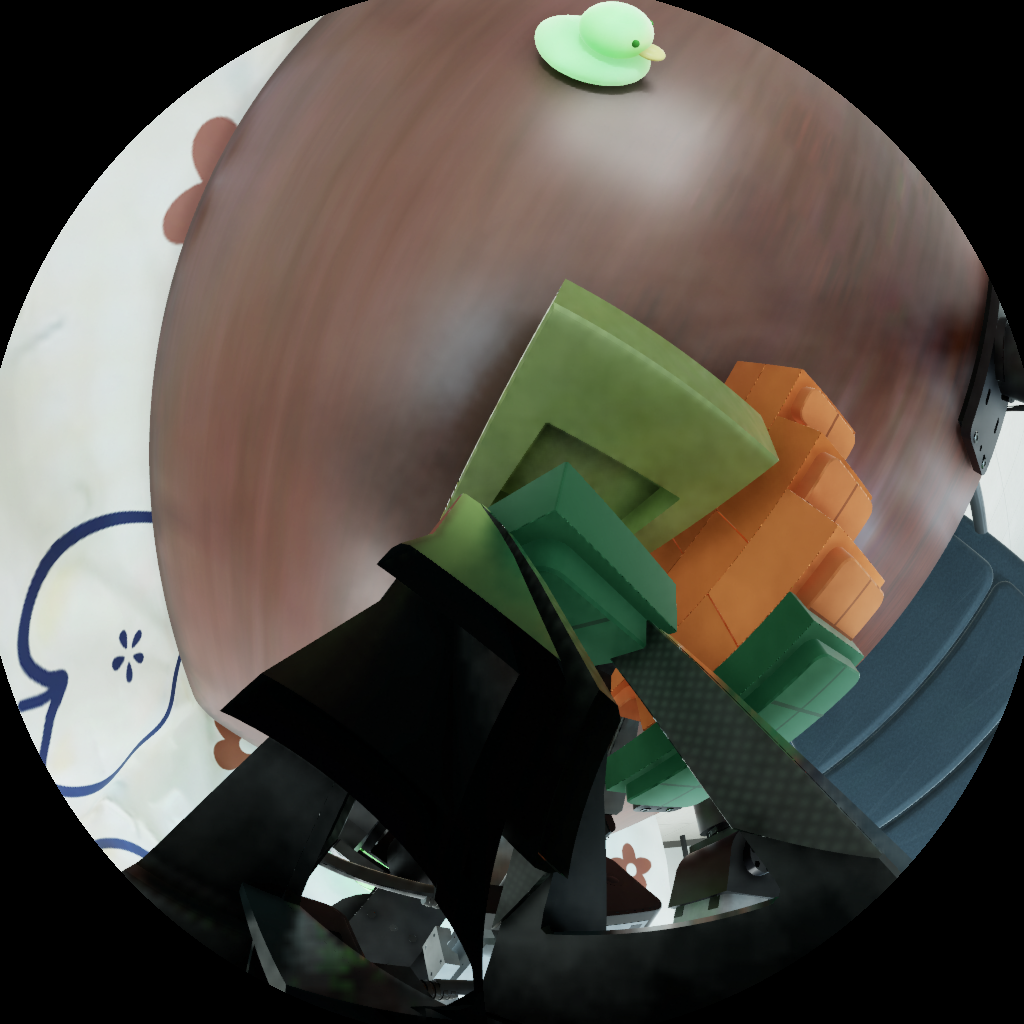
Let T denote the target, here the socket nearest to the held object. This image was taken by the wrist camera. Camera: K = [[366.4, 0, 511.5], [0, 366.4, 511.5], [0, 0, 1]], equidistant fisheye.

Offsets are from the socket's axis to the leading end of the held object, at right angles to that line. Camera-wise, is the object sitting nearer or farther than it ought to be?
nearer

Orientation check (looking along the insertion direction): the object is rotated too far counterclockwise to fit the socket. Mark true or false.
False

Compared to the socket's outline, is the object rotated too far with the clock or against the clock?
with

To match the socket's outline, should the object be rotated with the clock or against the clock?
against

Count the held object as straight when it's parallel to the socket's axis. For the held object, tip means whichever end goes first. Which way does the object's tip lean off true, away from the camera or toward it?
Away

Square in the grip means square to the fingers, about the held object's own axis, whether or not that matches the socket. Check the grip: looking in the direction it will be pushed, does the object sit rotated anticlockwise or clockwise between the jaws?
It sits rotated clockwise between the jaws.

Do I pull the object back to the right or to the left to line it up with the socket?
right
